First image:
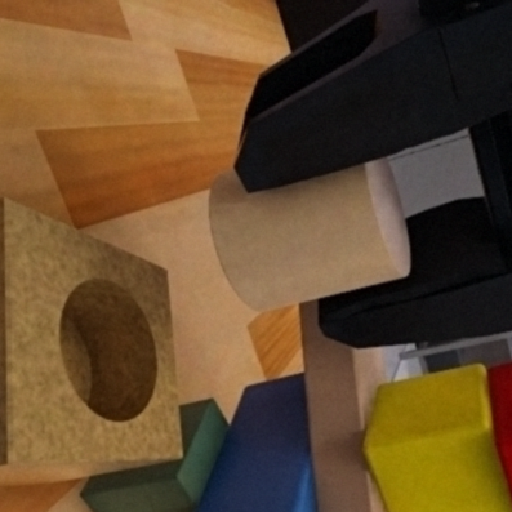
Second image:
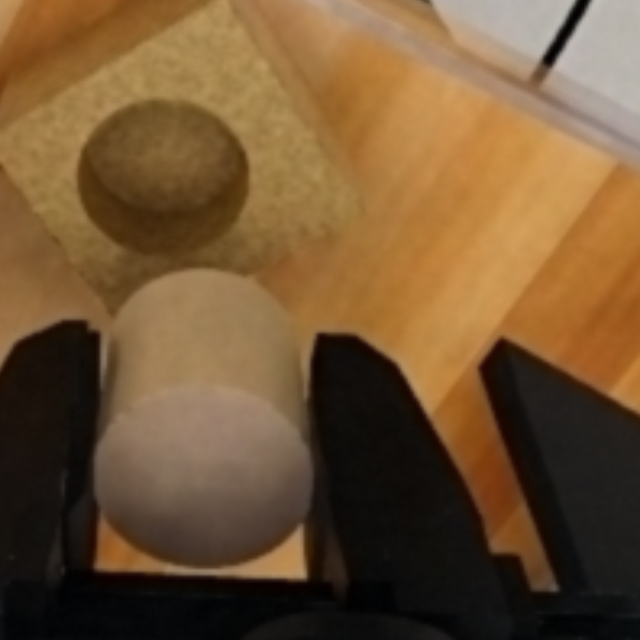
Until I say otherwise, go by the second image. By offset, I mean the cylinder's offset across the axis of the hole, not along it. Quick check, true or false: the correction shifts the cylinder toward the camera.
True
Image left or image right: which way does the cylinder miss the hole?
Image right
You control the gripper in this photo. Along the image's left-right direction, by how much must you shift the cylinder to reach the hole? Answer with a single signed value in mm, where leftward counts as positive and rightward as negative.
+7 mm
